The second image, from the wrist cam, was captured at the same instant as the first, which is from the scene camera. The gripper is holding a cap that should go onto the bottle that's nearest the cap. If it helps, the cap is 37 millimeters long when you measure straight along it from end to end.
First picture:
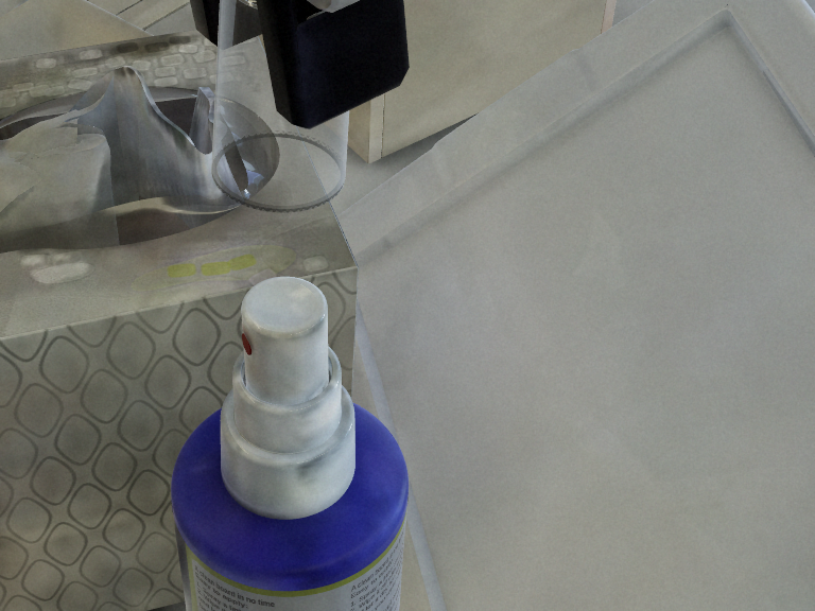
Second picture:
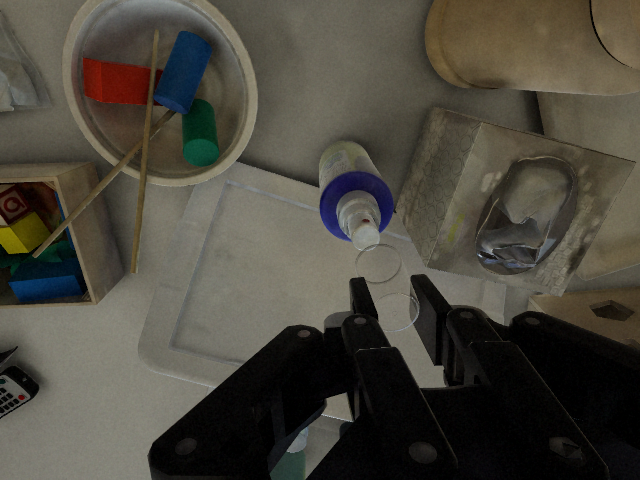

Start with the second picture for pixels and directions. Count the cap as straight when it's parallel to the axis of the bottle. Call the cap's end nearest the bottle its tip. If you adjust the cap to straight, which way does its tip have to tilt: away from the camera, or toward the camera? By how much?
Away from the camera, 6 degrees

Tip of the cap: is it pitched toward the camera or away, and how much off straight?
Toward, 6°

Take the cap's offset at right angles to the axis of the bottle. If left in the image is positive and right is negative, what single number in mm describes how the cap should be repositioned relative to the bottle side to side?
+2.2 mm

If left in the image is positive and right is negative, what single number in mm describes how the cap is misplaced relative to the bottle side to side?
-2.2 mm

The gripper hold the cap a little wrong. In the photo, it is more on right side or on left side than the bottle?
Right side

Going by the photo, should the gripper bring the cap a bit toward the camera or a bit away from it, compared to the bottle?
A bit toward the camera, 2.0 mm.

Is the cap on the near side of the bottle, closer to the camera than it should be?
No
